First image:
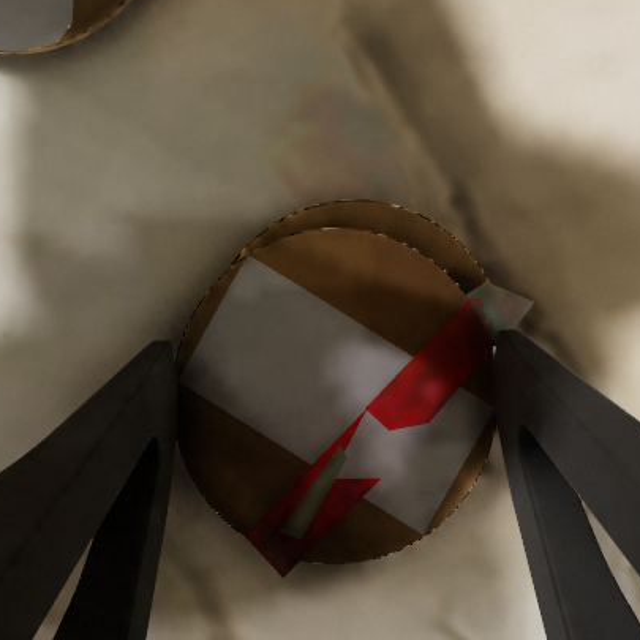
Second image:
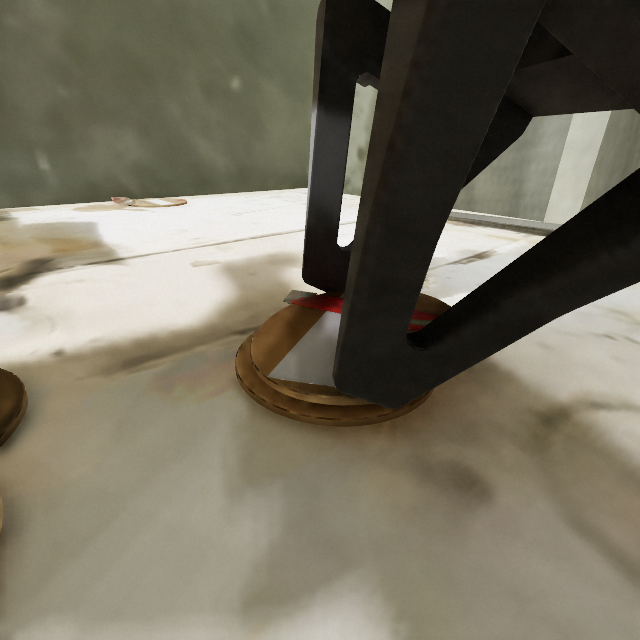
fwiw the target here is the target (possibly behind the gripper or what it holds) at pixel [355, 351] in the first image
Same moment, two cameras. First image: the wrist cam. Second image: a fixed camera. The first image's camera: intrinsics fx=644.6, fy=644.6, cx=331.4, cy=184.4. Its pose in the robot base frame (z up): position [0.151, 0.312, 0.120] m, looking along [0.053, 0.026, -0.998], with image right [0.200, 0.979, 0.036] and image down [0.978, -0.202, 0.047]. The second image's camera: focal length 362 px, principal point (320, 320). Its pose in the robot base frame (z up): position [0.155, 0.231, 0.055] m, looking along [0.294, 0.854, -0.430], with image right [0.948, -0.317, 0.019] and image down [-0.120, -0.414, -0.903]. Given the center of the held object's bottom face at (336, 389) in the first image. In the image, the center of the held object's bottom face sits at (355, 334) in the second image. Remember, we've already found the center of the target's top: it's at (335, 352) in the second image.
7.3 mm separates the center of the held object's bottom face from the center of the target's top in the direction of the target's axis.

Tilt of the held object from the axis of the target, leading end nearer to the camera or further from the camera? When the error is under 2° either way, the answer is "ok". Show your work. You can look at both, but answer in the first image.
If it were straight, the held object would be seen about 20° from end-on
It's seen about 12° from end-on
Its rear end leans 20 - 12 = 8° nearer to the camera, so its leading end points further from the camera
So: Further

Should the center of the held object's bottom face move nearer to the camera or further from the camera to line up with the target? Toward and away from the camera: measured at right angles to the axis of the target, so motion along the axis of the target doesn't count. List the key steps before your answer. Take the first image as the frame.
The first image: leading end at (336, 389), target at (355, 351)
The second image: leading end at (355, 334), target at (335, 352)
Let g be the gap along the axis, d the offset away from the first image's camera, and s the offset to the right in the first image
s ≈ -4.6 mm
In the first image it looks 5.5 mm out along the axis: 0.3 g + 0.95 d + 0.06 s = 5.5
In the second image it looks 4.8 mm out along the axis: 0.86 g + 0.18 d + 0.48 s = 4.8
Solving: g = 7.4 mm, d = 3.8 mm
So: Nearer
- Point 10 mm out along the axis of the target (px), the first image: (359, 369)
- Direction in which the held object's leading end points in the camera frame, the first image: [-0.03, 0.11, 0.99]
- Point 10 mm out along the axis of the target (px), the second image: (337, 320)
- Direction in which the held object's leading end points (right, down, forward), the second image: [0.13, 0.88, 0.45]
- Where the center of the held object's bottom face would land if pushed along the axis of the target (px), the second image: (354, 358)
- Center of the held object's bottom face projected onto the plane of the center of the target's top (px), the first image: (334, 375)
